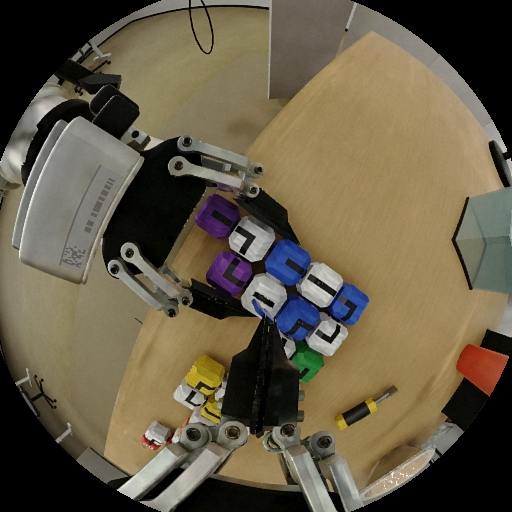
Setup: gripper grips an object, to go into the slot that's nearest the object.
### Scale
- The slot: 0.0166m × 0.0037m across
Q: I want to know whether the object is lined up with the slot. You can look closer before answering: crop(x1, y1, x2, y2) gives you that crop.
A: crop(180, 250, 280, 350)
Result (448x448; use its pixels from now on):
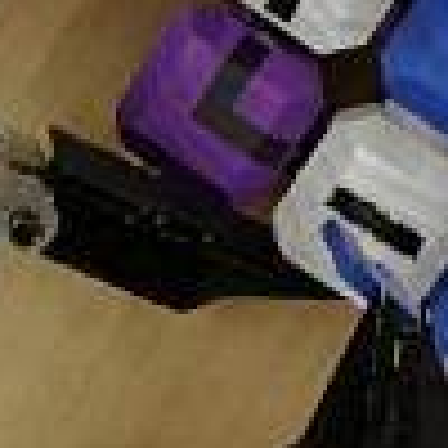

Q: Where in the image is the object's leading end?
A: (357, 249)

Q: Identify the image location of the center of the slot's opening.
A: (376, 223)

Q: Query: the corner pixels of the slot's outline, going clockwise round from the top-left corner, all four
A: (339, 185), (427, 241), (413, 260), (326, 205)

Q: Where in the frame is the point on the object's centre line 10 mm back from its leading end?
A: (368, 271)

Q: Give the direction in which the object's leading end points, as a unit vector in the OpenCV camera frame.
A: [-0.15, -0.08, 0.99]

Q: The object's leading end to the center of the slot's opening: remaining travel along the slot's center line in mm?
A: Hard to tell when looking along the axis: roughly 0 to 12 mm. A look from the side would settle it.

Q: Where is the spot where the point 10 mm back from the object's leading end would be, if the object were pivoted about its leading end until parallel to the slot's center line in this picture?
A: (356, 267)

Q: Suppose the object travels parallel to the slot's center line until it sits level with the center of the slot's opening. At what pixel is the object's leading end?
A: (357, 244)

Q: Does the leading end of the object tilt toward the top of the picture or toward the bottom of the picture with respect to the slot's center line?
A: up

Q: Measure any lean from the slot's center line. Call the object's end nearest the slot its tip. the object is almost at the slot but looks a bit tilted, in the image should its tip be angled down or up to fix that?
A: its tip should be angled down.

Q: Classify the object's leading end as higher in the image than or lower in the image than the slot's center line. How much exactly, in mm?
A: lower, 4 mm

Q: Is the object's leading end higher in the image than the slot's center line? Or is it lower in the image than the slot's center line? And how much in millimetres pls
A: lower, 4 mm

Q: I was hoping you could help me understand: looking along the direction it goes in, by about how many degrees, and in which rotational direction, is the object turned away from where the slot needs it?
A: 13° clockwise

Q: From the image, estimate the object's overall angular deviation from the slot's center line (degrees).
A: 11 degrees
